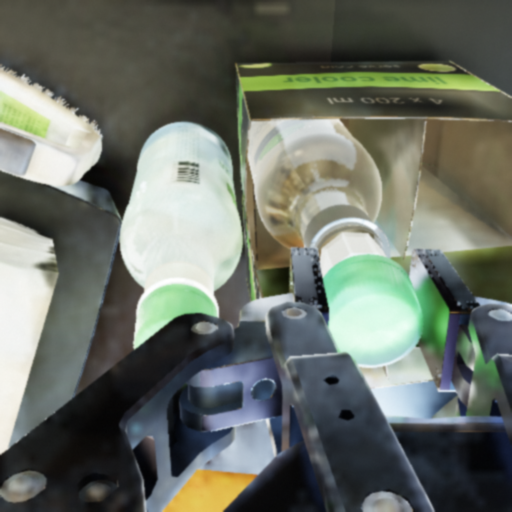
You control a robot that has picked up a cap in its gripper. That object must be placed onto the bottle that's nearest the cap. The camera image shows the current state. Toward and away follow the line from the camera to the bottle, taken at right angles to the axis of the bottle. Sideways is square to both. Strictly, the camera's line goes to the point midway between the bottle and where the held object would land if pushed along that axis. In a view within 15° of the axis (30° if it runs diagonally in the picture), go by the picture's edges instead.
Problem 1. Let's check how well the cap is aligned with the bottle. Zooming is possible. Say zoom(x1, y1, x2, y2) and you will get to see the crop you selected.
zoom(280, 220, 430, 370)
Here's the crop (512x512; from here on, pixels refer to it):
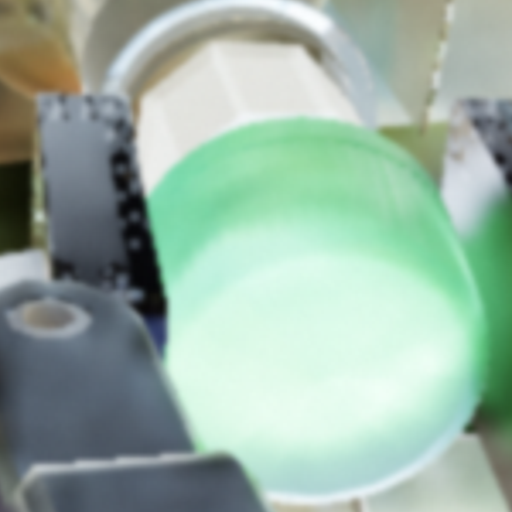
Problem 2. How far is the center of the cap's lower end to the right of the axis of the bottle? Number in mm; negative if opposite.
-0.3
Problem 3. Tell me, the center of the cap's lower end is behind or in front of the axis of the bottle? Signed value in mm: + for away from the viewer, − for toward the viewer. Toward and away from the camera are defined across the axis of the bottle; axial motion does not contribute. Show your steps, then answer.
Leading end at (288,253), bottle at (273,213)
Gap along the axis ≈ 9.9 mm
Pushed straight on, it lands at (260,193)
Its miss has a component of 24.2 px toward the viewer
Scale that way ≈ 9.93 px/mm
Offset = 24.2 / 9.93 = 2.4 mm
Final answer: -2.4
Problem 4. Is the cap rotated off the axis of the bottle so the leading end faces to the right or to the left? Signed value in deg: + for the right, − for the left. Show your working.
Leading end at (288,253)
10 mm back along its center line: (306,325)
If it were straight, that would be at (320,322)
The difference has a component of 13.6 px to the left
At about 13.24 px/mm, that's 13.6 / 13.24 = 1.0 mm
Its tail end leans asin(1.0 / 10) = 6° that way, so its leading end points to the right
Final answer: 6
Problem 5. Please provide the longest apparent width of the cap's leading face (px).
323
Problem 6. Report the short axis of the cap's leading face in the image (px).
265
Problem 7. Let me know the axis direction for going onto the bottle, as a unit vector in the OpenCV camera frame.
[-0.08, -0.46, 0.88]
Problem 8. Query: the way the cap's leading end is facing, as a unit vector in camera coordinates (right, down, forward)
[0.02, -0.49, 0.87]
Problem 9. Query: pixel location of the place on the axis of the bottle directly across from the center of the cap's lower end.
(302,275)
